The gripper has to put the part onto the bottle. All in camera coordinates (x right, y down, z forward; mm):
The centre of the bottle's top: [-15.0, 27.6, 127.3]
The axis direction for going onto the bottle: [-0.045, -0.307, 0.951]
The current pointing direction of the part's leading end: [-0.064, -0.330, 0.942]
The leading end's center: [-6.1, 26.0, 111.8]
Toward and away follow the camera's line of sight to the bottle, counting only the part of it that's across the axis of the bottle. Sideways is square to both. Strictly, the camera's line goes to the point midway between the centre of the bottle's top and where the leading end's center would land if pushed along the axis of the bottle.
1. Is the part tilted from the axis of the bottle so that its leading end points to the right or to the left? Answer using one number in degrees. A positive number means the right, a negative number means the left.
-1
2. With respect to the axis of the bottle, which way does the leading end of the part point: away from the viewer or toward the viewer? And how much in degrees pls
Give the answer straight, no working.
1 degree toward
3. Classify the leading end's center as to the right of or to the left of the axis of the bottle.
right
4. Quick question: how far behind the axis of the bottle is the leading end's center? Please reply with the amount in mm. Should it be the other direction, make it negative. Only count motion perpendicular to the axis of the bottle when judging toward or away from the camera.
-7.0
